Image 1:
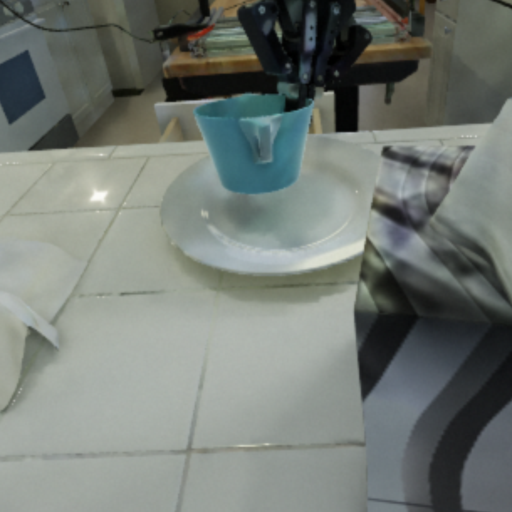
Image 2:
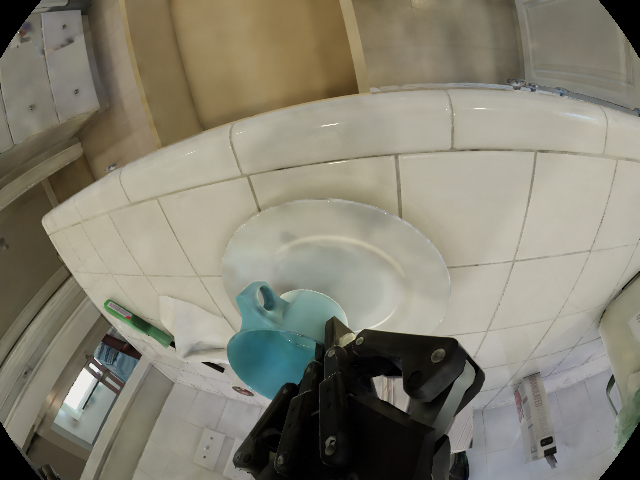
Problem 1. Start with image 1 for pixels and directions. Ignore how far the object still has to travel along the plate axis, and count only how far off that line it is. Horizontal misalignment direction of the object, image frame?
left

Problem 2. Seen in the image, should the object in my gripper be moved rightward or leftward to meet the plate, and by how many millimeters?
Rightward, 17.5 mm

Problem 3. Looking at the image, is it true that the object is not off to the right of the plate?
Yes

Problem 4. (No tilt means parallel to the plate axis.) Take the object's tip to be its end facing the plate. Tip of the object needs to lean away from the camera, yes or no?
Yes
